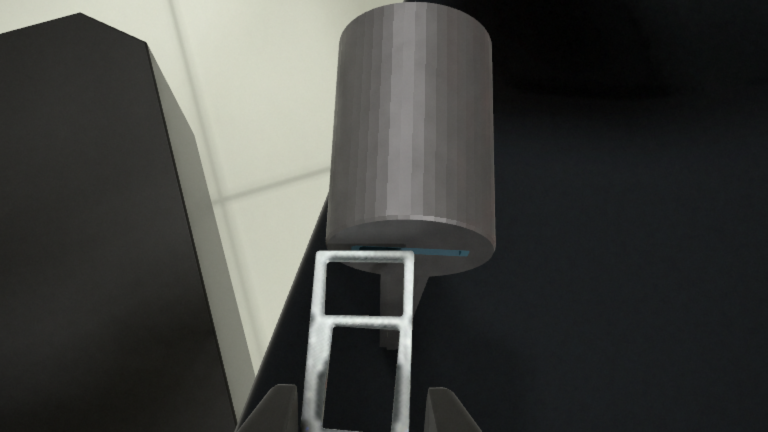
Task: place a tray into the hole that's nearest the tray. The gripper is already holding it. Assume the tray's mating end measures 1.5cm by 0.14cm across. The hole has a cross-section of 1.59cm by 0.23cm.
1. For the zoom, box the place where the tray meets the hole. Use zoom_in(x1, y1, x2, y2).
zoom_in(180, 52, 560, 432)
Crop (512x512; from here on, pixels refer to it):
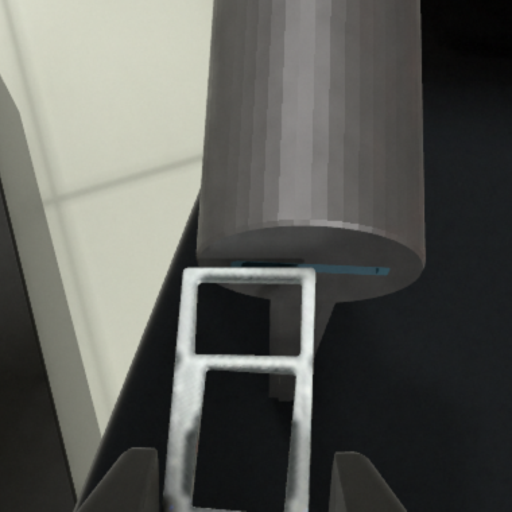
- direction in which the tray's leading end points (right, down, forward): [0.04, -0.93, 0.35]

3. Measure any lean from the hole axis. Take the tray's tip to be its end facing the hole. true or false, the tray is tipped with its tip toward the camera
true

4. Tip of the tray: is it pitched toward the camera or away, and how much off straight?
Toward, 1.7°
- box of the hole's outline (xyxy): [241, 261, 379, 274]
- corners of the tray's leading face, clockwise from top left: (183, 265), (315, 267), (315, 270), (184, 268)
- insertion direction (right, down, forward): [0.04, -0.92, 0.38]
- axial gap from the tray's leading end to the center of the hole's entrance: 2.1 mm

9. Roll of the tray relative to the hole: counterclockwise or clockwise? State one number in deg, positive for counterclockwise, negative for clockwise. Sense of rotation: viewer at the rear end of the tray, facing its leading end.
5.8

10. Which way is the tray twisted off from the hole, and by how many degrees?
Counterclockwise, 5.8°
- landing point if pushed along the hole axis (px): (250, 250)
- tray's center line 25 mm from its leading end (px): (238, 499)
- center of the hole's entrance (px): (310, 268)
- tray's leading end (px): (249, 267)

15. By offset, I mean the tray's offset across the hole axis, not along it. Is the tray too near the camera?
Yes

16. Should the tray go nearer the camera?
No
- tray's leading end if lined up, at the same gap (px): (309, 285)

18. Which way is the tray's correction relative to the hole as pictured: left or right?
Right
